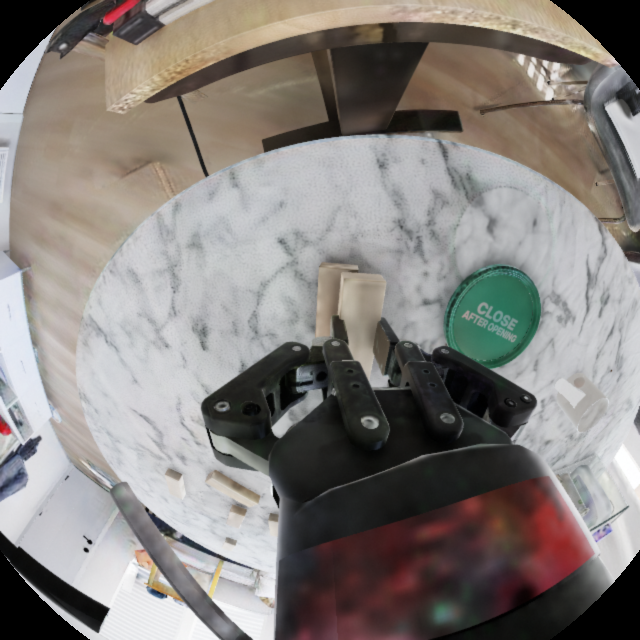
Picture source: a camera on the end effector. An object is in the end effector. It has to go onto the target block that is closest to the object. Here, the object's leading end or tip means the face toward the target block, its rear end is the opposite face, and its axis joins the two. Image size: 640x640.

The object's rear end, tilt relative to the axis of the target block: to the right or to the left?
Right
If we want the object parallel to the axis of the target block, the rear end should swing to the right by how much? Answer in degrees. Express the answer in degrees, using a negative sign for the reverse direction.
-7
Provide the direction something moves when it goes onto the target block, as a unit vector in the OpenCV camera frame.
[0.11, -0.41, 0.91]
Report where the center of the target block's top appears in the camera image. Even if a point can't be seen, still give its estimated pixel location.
(334, 322)
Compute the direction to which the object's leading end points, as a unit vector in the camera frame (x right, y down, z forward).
[-0.02, -0.44, 0.90]
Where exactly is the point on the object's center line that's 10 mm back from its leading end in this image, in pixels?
(356, 334)
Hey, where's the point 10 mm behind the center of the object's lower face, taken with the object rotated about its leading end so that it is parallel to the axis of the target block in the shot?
(354, 334)
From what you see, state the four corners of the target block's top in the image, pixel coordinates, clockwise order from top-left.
(318, 266), (359, 269), (347, 371), (313, 367)
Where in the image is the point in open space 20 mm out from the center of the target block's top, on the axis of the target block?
(332, 336)
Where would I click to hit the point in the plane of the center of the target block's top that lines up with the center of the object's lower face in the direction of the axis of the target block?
(354, 325)
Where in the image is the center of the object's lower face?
(354, 327)
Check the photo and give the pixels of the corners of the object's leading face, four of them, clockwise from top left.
(341, 271), (381, 274), (365, 373), (331, 372)
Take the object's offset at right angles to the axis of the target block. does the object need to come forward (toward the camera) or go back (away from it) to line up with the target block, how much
forward, 1 mm
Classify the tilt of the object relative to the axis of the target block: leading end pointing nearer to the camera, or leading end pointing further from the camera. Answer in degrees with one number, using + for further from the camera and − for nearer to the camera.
-2
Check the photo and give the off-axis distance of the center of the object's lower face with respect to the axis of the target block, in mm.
14
